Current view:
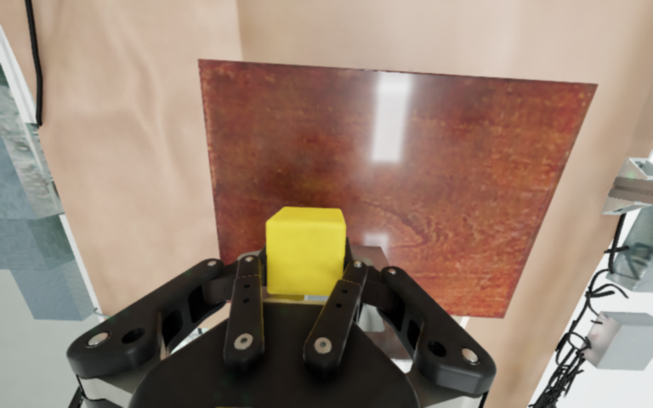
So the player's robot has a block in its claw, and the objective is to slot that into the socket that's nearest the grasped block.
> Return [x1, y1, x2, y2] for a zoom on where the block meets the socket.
[180, 118, 470, 408]
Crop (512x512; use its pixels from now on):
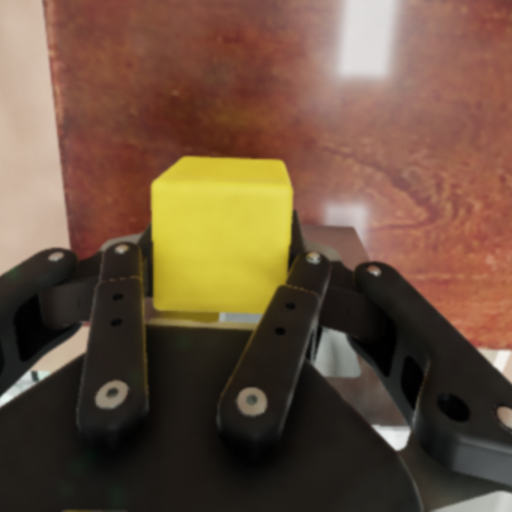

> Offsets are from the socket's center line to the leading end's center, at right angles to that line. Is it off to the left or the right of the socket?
left

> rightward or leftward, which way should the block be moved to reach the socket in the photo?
rightward

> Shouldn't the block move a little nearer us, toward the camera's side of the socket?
Yes

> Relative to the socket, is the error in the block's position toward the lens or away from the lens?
Away from the lens

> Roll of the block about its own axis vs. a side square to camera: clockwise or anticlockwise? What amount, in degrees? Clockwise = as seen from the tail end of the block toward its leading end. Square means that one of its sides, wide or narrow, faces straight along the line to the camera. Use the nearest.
5° clockwise

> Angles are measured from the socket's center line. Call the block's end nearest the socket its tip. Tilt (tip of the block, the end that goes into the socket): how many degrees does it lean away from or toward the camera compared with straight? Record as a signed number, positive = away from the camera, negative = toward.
-8°

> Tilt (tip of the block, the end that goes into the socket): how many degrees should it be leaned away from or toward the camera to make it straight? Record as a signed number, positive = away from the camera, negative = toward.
8°
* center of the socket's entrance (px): (282, 317)
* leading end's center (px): (225, 280)
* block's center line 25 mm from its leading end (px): (226, 226)
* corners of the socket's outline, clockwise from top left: (226, 275), (334, 280), (363, 377), (210, 371)
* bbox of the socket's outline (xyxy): [210, 275, 363, 377]
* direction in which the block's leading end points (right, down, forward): [-0.04, 0.99, 0.16]
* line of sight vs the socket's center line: 48°
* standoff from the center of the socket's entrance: 5.9 mm
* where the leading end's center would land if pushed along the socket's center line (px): (225, 291)
